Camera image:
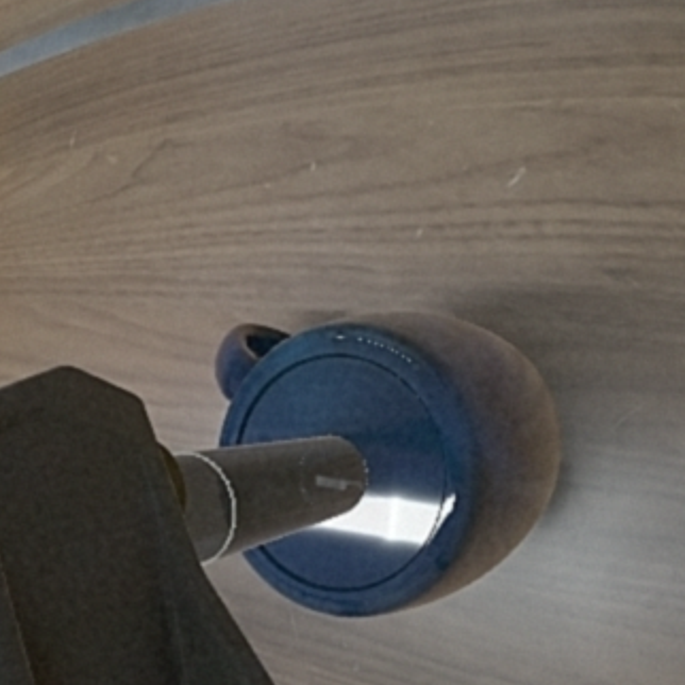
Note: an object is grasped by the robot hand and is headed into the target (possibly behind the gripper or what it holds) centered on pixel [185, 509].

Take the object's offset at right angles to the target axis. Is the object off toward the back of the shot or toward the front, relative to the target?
Toward the front

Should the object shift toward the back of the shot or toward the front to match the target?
Toward the back

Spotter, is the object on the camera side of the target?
Yes

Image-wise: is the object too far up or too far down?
Too far up

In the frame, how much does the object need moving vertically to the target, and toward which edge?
3.7 mm, toward the bottom edge

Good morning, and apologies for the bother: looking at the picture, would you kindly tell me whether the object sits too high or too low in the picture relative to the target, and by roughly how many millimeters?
Too high, by 3.7 mm
